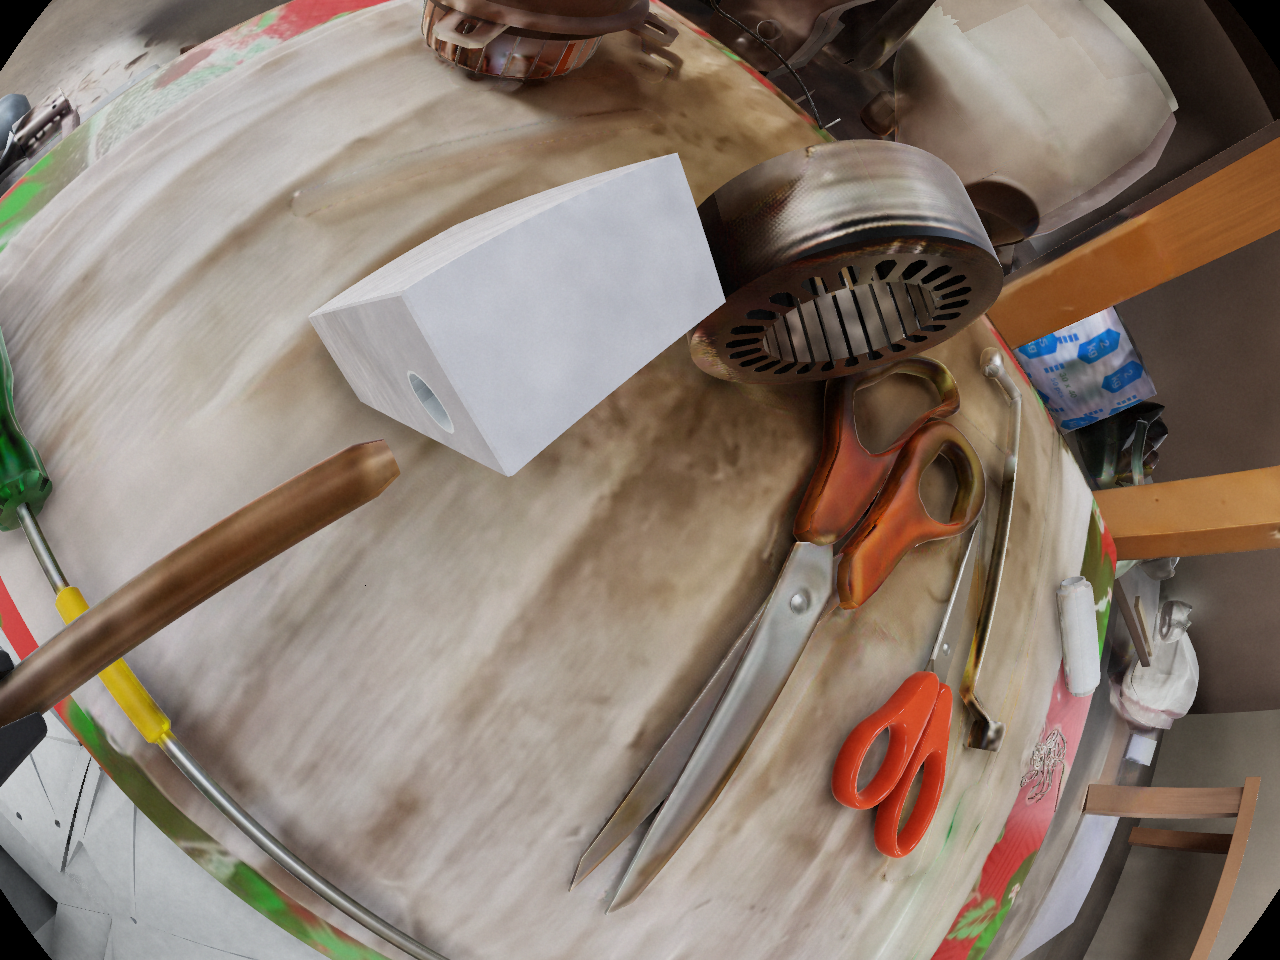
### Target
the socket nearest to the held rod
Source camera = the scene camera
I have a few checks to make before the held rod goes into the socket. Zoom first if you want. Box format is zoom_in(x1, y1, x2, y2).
zoom_in(200, 300, 570, 670)
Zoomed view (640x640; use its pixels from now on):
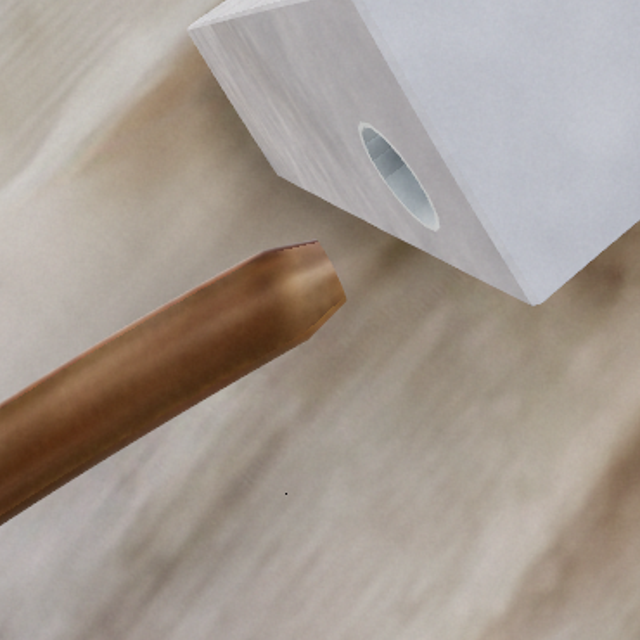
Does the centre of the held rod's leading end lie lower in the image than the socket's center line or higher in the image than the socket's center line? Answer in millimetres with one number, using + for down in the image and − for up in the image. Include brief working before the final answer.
Leading end at [330, 271], socket at [397, 177]
Gap along the axis ≈ 9.3 mm
Pushed straight in, it lands at [410, 206]
Its miss has a component of 30.9 px down in the image
Scale that way ≈ 11.08 px/mm
Offset = 30.9 / 11.08 = 2.8 mm
Answer: 2.8
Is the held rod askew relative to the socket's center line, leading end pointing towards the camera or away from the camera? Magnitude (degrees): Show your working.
If it were straight, the held rod would be seen about 84° from end-on
It's seen about 83° from end-on
Its back end leans 84 - 83 = 1° towards the camera, so its leading end points away from the camera
Answer: 1° away
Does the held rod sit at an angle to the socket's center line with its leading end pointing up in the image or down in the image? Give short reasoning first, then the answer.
Leading end at [330, 271]
30 mm back along its center line: [44, 435]
If it were straight, that would be at [84, 493]
The difference has a component of 69.0 px up in the image
At about 11.6 px/mm, that's 69.0 / 11.6 = 5.9 mm
Its back end leans asin(5.9 / 30) = 11° that way, so its leading end points down in the image
Answer: down
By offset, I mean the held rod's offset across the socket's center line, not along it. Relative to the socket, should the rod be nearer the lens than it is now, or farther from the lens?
Nearer
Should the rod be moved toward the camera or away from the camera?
toward the camera
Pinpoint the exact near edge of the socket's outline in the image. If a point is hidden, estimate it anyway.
[408, 167]
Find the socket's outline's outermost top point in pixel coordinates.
[362, 128]
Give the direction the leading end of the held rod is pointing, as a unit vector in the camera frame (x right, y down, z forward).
[0.74, -0.47, 0.49]
